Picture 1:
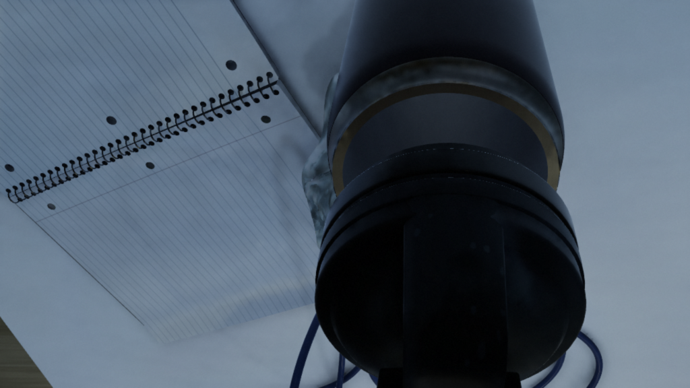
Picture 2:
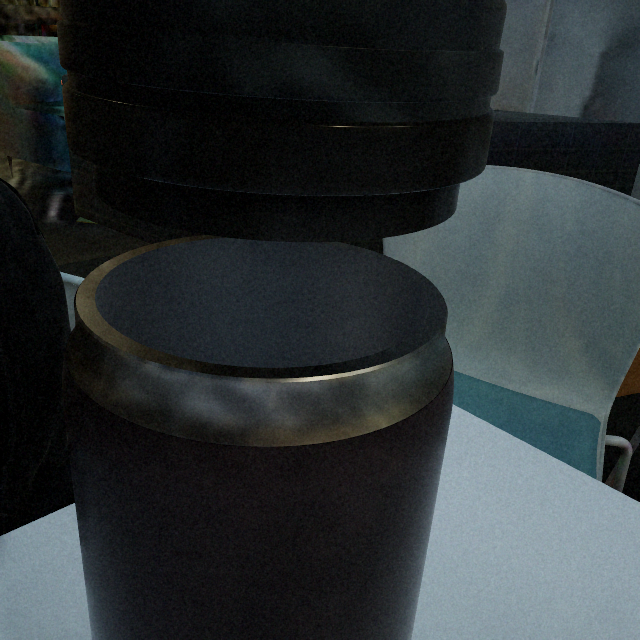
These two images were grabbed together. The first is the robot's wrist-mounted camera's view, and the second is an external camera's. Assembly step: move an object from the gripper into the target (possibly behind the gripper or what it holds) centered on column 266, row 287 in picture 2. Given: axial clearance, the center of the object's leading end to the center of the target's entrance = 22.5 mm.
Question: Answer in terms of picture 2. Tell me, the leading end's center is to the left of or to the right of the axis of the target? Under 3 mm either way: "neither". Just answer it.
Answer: neither
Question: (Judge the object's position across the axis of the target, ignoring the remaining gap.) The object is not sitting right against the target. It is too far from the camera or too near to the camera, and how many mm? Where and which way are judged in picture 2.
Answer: Too near to the camera, by 2 mm.
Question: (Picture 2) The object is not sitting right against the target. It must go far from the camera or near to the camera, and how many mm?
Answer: Far from the camera, by 2 mm.
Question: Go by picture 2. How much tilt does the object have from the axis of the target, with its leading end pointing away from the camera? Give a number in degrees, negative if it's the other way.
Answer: 0
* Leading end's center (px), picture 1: (445, 230)
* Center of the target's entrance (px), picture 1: (443, 180)
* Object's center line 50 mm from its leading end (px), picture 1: (447, 358)
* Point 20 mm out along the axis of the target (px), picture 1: (443, 218)
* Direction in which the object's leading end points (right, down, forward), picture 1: [0.11, -0.64, 0.76]
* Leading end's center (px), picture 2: (280, 187)
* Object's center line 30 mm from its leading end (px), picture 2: (286, 20)
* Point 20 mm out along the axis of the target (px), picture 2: (268, 196)
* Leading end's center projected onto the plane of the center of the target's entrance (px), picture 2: (276, 291)
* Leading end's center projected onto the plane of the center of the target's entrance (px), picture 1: (444, 186)
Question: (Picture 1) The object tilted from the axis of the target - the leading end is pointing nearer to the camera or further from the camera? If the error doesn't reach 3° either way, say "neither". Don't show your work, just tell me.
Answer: neither
